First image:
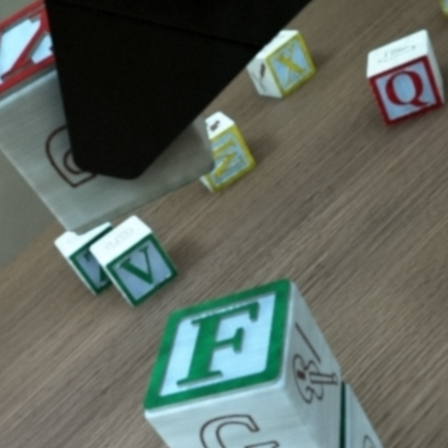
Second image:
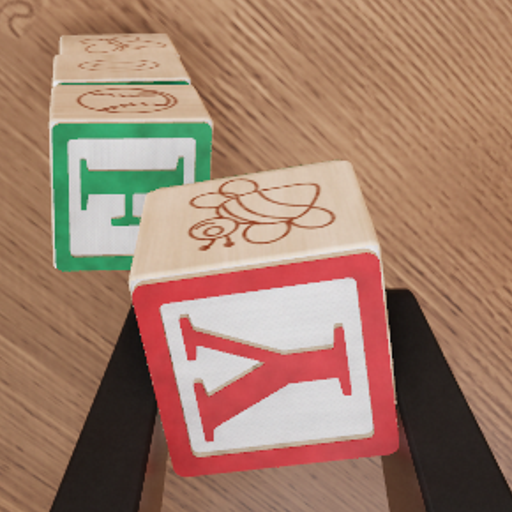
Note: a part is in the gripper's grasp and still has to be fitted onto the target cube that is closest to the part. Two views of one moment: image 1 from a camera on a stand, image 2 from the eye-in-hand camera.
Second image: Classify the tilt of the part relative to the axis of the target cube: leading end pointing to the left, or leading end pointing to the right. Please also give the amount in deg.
10° right

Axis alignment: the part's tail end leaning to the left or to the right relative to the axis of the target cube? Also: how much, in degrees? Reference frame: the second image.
10° left

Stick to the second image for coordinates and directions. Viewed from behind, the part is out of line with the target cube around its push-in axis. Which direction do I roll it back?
Clockwise

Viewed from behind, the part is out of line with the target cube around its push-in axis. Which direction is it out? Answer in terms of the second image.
Counterclockwise

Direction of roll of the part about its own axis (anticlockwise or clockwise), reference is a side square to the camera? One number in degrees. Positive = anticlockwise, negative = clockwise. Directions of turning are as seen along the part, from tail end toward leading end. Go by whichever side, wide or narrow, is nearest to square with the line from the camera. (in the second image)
+5
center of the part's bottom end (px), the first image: (139, 160)
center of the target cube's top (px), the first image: (217, 341)
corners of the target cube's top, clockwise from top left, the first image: (169, 313), (290, 276), (278, 378), (140, 410)
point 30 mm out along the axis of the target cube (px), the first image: (140, 224)
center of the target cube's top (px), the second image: (132, 199)
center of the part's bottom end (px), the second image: (261, 261)
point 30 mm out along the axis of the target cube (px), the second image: (145, 266)
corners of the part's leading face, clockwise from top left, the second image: (147, 189), (348, 156), (368, 330), (183, 355)
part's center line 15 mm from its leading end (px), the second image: (264, 312)
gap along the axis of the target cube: 34.1 mm
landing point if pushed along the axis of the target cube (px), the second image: (224, 186)
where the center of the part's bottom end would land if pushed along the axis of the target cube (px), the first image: (219, 290)

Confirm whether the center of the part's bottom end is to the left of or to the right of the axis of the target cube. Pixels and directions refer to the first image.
right

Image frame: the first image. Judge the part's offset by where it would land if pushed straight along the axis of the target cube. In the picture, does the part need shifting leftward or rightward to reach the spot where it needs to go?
It needs shifting leftward.
